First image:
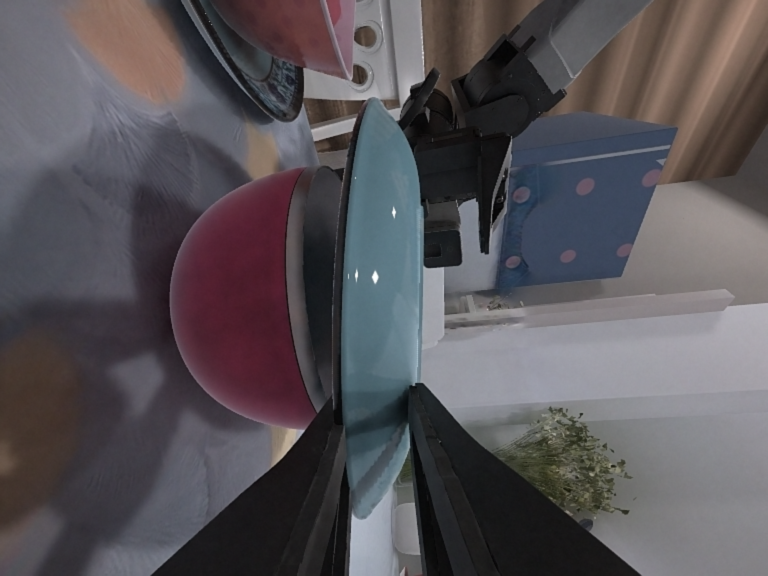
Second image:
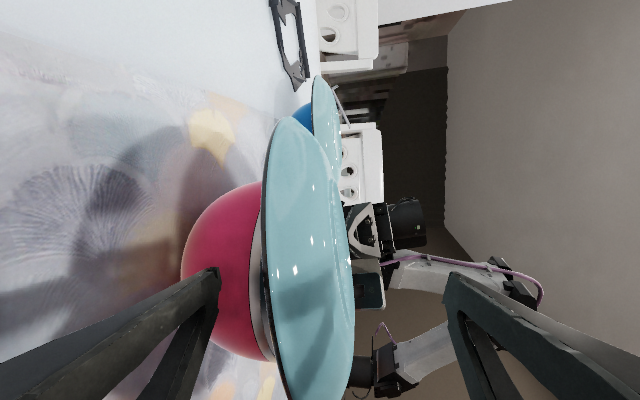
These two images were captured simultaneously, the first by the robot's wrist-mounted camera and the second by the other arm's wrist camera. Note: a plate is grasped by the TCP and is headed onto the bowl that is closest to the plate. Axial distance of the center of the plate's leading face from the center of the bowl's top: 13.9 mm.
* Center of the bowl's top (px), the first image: [349, 294]
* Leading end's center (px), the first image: [379, 301]
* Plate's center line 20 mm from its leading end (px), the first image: [418, 302]
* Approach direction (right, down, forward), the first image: [-0.99, 0.10, 0.11]
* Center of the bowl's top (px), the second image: [297, 261]
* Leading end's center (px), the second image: [314, 251]
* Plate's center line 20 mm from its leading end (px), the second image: [342, 248]
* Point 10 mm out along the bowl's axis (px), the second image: [311, 262]
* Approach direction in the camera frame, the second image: [-0.98, 0.04, 0.21]
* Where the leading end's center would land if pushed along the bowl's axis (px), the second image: [295, 251]
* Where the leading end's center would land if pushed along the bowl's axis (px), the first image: [354, 304]

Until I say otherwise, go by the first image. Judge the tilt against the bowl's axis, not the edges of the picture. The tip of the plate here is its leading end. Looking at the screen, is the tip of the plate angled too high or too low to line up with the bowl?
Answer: Too high

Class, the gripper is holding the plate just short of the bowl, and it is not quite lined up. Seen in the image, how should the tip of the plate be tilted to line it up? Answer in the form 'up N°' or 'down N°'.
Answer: down 7°

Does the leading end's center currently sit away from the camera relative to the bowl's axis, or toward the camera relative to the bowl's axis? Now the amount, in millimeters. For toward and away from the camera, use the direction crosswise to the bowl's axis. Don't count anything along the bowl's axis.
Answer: Away, 8.0 mm

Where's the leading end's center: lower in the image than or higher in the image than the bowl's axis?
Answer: Lower

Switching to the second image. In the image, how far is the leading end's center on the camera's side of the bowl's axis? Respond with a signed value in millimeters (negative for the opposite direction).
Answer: 6.3

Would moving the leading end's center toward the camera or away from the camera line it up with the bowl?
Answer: Away
